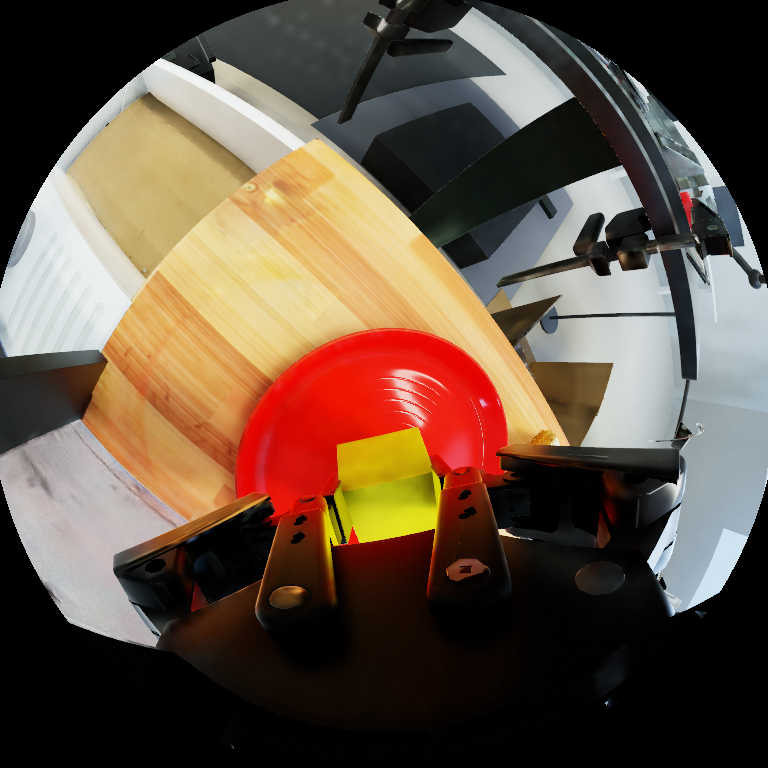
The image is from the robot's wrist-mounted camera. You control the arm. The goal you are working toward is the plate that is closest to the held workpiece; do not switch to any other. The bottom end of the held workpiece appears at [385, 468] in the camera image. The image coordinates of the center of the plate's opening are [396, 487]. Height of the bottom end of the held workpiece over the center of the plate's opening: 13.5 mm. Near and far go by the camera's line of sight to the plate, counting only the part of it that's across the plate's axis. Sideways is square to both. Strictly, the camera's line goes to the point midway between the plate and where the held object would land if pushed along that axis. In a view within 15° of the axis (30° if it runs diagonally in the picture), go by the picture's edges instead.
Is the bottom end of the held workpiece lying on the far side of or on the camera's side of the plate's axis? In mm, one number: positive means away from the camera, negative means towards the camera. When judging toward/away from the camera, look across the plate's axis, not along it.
-23
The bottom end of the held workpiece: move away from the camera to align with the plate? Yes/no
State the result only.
Yes
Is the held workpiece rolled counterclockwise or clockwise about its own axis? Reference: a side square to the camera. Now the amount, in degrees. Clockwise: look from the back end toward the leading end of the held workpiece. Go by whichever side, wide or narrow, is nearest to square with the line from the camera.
3.5° counterclockwise
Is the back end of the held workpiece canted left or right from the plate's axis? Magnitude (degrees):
17.8° left
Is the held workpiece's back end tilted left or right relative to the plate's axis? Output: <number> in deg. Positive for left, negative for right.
17.8
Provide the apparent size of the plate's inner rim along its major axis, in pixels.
282
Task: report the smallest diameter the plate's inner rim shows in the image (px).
242
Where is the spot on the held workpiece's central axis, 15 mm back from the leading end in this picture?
[388, 486]
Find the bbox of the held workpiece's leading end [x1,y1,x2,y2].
[336, 426, 428, 504]
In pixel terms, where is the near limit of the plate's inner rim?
[293, 369]
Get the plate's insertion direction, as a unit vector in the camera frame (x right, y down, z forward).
[-0.35, -0.10, 0.93]
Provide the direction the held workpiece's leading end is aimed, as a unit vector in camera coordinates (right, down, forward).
[-0.09, -0.27, 0.96]
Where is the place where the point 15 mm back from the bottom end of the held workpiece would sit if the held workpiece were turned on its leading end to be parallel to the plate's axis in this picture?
[397, 480]
